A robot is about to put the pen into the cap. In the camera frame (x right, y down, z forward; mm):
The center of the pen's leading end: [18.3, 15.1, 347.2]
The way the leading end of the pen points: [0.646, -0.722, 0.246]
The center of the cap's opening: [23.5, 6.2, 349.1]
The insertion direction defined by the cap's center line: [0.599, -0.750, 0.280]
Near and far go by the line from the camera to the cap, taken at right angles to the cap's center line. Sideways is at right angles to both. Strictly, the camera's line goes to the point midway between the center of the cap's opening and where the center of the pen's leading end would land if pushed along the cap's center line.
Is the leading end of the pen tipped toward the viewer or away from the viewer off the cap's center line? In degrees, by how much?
Toward, 2°
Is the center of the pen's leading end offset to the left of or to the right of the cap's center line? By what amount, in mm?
Right, 1.4 mm
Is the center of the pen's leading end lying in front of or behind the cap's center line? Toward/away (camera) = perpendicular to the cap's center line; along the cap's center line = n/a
Behind
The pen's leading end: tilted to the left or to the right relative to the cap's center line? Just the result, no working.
Right
